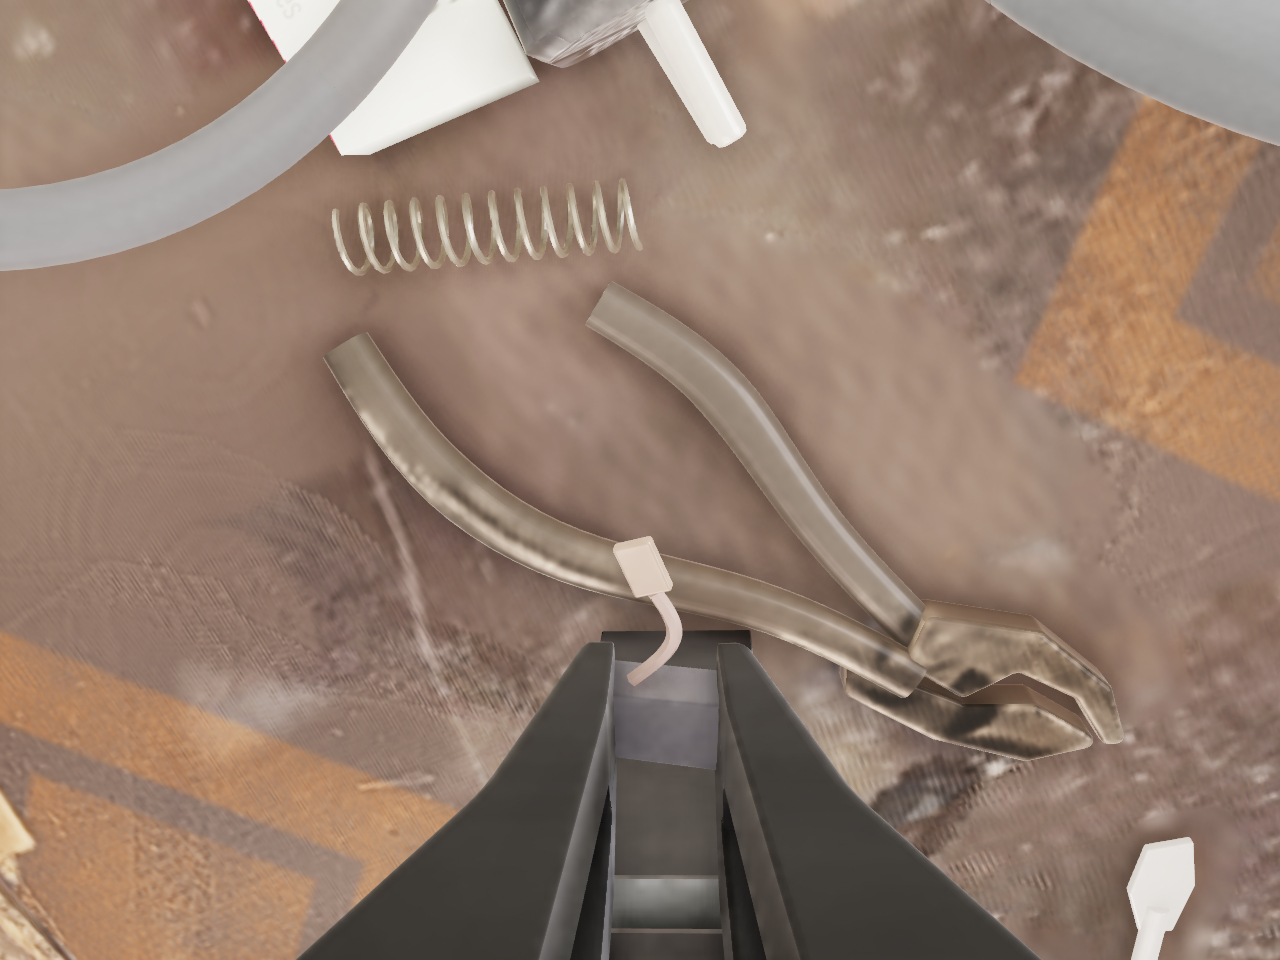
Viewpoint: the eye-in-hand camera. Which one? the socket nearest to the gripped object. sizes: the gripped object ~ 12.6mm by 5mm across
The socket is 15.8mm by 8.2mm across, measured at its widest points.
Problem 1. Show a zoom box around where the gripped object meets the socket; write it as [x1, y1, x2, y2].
[480, 320, 1120, 960]
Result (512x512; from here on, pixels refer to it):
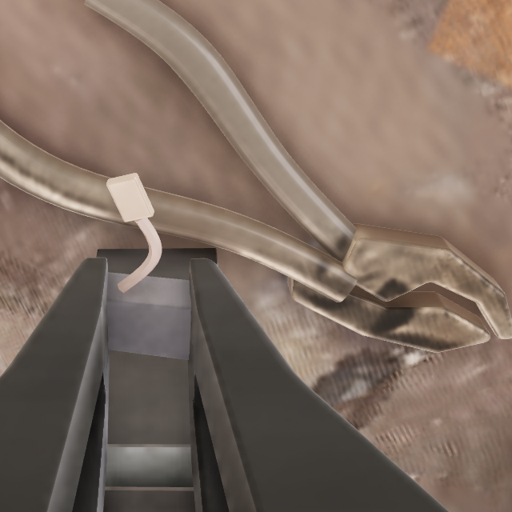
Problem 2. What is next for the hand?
Tilt the gripped object's rear end 17° to the far side, pivoting on its leading end. Turn it 8° counterclockwise, as seen from its rear end. Then guide it straight in.
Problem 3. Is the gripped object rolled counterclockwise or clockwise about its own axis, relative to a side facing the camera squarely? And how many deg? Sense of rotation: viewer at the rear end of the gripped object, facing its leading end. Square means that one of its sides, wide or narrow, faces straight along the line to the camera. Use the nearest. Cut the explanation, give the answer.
11° clockwise
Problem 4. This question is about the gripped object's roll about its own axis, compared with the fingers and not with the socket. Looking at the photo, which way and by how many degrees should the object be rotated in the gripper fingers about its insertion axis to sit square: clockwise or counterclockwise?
counterclockwise, 9°
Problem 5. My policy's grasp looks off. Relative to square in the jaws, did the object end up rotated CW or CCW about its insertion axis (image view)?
CW
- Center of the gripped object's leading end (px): [149, 341]
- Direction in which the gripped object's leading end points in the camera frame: [0.04, 0.81, 0.58]
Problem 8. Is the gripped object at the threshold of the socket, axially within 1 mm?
No
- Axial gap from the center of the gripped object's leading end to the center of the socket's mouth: 21.0 mm
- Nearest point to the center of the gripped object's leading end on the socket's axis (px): [151, 340]
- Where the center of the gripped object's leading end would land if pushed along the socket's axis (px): [153, 468]
